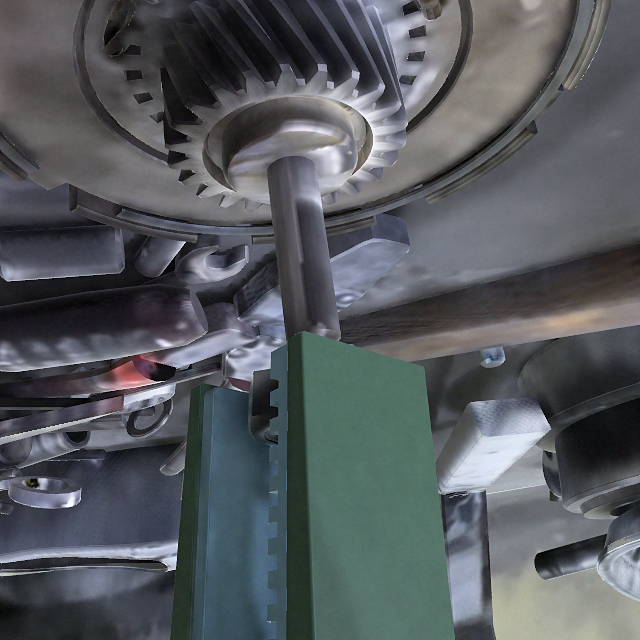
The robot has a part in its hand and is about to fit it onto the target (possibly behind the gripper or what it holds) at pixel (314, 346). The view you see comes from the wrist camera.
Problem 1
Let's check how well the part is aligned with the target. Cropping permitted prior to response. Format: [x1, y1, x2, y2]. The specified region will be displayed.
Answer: [220, 300, 370, 450]
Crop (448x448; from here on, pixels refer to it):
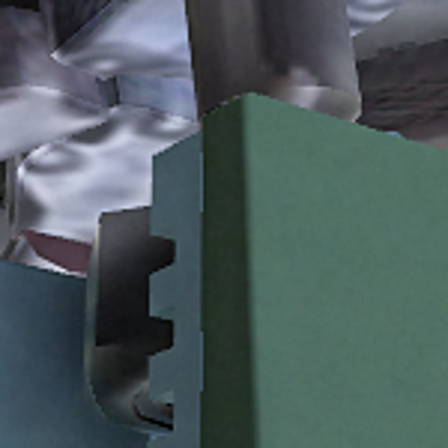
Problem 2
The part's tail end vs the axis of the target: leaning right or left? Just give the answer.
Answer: Left
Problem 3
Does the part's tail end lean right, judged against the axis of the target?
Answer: No
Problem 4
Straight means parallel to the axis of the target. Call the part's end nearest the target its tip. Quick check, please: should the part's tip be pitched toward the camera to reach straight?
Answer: Yes
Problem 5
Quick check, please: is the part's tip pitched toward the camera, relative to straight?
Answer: No
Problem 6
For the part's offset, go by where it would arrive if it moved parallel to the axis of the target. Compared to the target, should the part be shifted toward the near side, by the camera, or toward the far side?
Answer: Toward the far side, 2 mm.
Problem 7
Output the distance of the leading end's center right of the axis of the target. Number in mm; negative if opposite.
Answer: -2
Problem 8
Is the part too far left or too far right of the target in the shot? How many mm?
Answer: Left, 2 mm
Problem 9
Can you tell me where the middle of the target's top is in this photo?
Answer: [281, 137]
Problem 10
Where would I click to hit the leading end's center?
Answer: [250, 252]
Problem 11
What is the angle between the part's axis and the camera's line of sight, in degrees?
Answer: 70.2°
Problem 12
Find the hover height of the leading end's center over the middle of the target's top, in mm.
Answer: 7 mm
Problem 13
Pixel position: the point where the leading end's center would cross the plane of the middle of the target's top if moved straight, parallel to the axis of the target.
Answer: [236, 132]
